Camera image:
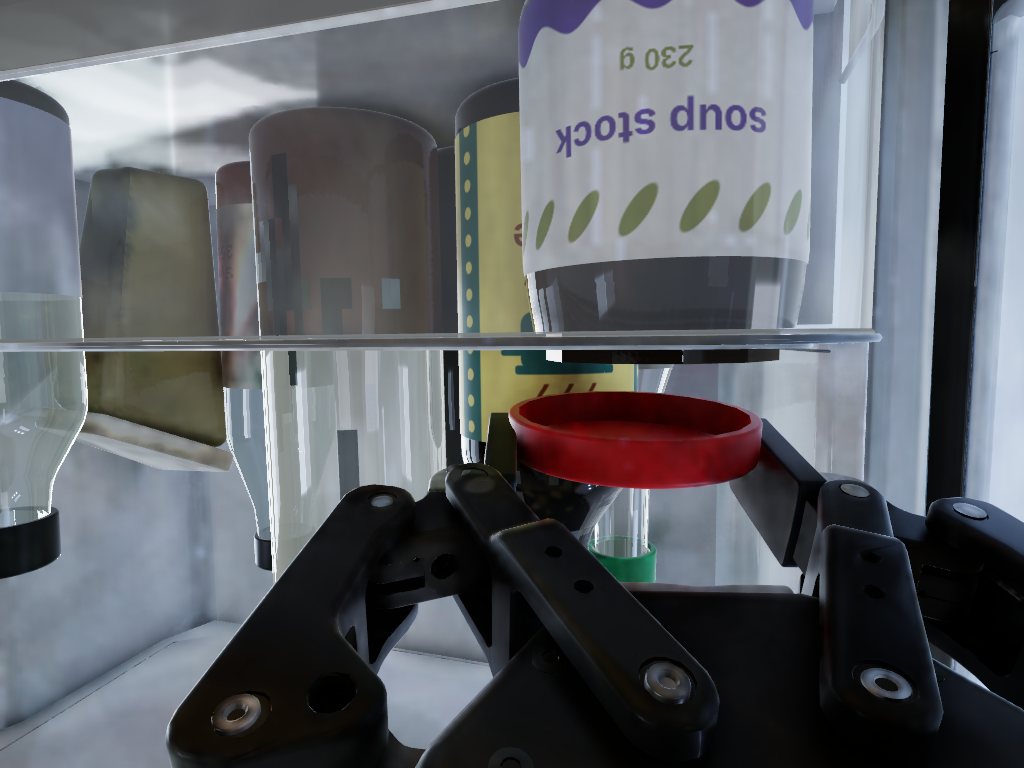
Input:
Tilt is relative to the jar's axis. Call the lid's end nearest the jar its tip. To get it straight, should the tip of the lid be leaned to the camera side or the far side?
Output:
Lean it 4° to the far side.
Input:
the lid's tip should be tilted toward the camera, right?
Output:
no
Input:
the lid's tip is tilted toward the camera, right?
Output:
yes
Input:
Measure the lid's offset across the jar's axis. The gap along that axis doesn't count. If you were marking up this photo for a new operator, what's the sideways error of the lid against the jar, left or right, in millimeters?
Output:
Left, 6.9 mm
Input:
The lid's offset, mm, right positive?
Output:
-6.9 mm
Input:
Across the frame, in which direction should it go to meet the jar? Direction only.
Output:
right
